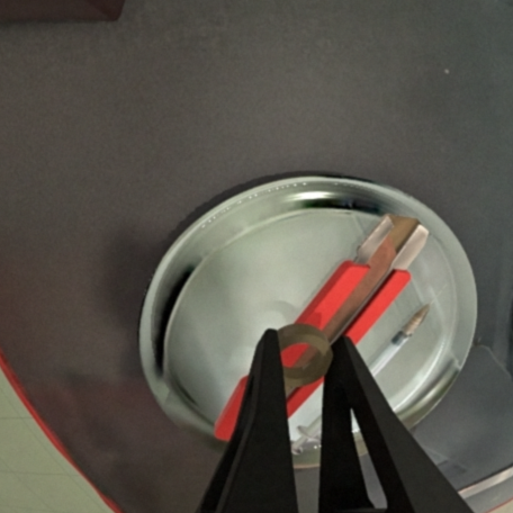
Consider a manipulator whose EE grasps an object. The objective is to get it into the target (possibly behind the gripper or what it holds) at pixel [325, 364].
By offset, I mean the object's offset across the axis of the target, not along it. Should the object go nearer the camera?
No

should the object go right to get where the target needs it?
yes

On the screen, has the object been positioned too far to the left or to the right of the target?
It has been positioned too far to the left.

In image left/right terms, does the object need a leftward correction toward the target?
No
